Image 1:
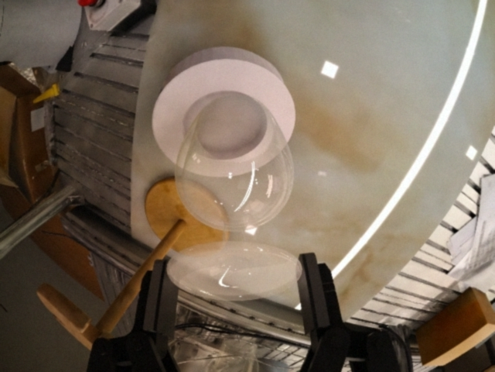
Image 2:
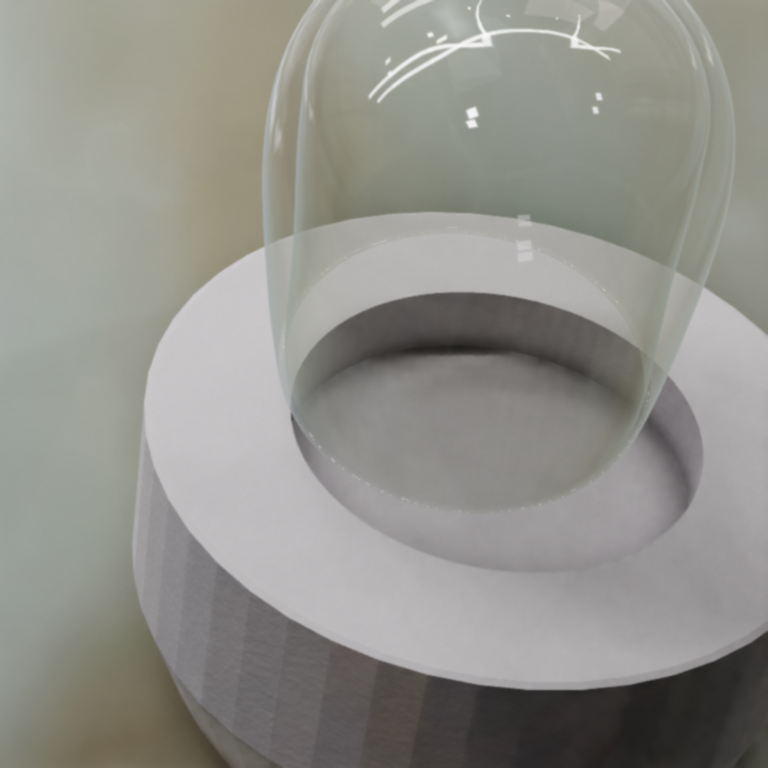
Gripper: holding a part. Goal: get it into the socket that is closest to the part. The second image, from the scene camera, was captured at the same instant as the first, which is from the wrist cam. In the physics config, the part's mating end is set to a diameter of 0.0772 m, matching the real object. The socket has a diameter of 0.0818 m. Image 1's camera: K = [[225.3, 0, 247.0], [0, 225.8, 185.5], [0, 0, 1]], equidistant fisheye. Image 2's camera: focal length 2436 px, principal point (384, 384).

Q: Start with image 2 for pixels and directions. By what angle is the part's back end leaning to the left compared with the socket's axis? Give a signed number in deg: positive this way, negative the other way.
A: 1
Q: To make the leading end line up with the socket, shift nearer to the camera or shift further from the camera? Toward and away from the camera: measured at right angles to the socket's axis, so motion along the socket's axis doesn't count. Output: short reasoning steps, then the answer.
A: Image 2: leading end at (464, 366), socket at (497, 423)
Image 1: leading end at (235, 131), socket at (224, 129)
Let g be the gap along the axis, d the offset away from image 2's camera, and s the offset to the right in image 2
s ≈ -8.6 mm
In image 2 it looks 9.6 mm out along the axis: 0.76 g + 0.65 d + 0.01 s = 9.6
In image 1 it looks 9.1 mm across the axis (right is positive): 0.69 d - 0.72 s = 9.1
Solving: g = 9.1 mm, d = 4.2 mm
=> Nearer
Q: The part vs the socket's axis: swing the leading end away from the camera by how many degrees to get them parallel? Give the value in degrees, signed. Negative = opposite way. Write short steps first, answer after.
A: Leading end at (464, 366)
50 mm back along its center line: (492, 185)
If it were straight, that would be at (505, 158)
The difference has a component of 26.4 px nearer to the camera
At about 3.17 px/mm, that's 26.4 / 3.17 = 8.3 mm
Its back end leans asin(8.3 / 50) = 10° that way, so its leading end points further from the camera
=> -10
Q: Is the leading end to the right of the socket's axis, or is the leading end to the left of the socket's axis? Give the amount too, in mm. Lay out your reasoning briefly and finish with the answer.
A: Leading end at (464, 366), socket at (497, 423)
Gap along the axis ≈ 9.2 mm
Pushed straight in, it lands at (458, 401)
Its miss has a component of 43.4 px to the left
Scale that way ≈ 5.08 px/mm
Offset = 43.4 / 5.08 = 8.5 mm
=> Left, 8.5 mm
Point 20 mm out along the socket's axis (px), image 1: (226, 142)
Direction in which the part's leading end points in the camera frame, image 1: [-0.04, -0.69, 0.73]
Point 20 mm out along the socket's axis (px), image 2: (514, 345)
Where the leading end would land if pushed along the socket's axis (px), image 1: (234, 125)
